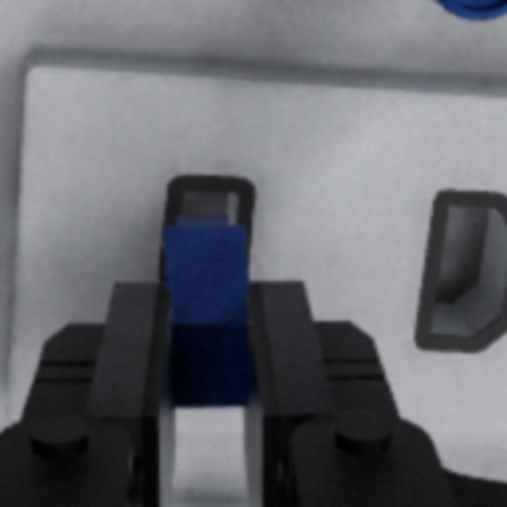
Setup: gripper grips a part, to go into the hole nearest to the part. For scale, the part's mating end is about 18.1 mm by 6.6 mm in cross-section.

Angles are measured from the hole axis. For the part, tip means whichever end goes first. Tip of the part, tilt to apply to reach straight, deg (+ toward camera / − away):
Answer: 4°

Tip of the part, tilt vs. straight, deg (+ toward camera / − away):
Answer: -4°

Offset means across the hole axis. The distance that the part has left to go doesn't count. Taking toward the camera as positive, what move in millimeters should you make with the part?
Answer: -0.8 mm

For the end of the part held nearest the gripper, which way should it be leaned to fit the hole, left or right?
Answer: right

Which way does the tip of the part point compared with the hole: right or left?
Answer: Right

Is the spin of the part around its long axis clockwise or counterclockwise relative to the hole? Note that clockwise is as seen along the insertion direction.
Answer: counterclockwise

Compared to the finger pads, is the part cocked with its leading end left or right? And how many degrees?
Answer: 1° left
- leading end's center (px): x=203, y=281
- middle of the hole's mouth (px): x=204, y=261
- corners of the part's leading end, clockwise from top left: x=176, y=214, x=228, y=212, x=230, y=346, x=179, y=347
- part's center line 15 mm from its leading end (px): x=206, y=324
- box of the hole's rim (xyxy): [170, 190, 240, 330]
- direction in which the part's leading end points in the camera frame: [-0.04, -0.25, 0.97]
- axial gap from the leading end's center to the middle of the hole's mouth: 8.2 mm
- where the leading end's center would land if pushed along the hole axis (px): x=198, y=257
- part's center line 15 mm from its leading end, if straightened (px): x=215, y=330
